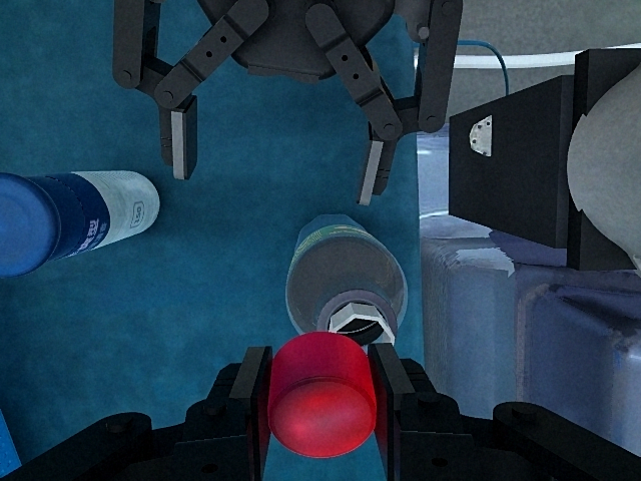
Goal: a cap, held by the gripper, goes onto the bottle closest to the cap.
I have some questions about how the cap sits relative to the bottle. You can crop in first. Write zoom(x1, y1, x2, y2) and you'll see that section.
zoom(160, 190, 450, 480)
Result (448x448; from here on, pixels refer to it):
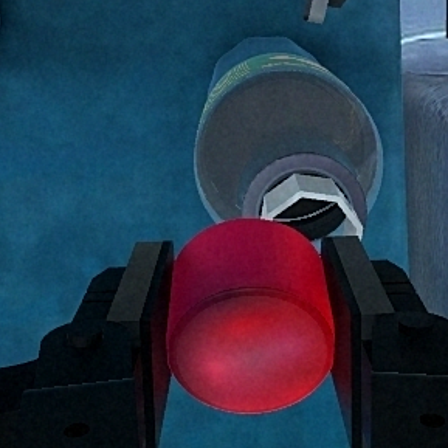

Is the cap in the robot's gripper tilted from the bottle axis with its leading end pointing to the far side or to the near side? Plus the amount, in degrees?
17° to the near side

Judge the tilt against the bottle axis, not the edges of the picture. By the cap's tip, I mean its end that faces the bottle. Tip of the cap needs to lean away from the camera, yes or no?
Yes

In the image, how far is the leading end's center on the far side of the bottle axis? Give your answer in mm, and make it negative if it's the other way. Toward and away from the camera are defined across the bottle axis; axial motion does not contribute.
-6.2

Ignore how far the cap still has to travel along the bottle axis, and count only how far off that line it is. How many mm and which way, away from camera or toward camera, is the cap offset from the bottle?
6.2 mm toward the camera.
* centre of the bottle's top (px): (312, 240)
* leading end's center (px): (248, 282)
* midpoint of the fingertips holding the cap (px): (249, 300)
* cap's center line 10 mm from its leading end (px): (249, 318)
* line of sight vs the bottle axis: 20°
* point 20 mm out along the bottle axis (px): (322, 272)
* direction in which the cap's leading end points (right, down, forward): [-0.03, -0.42, 0.91]
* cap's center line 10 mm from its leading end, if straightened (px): (249, 303)
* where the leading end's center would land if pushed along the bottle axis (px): (244, 227)
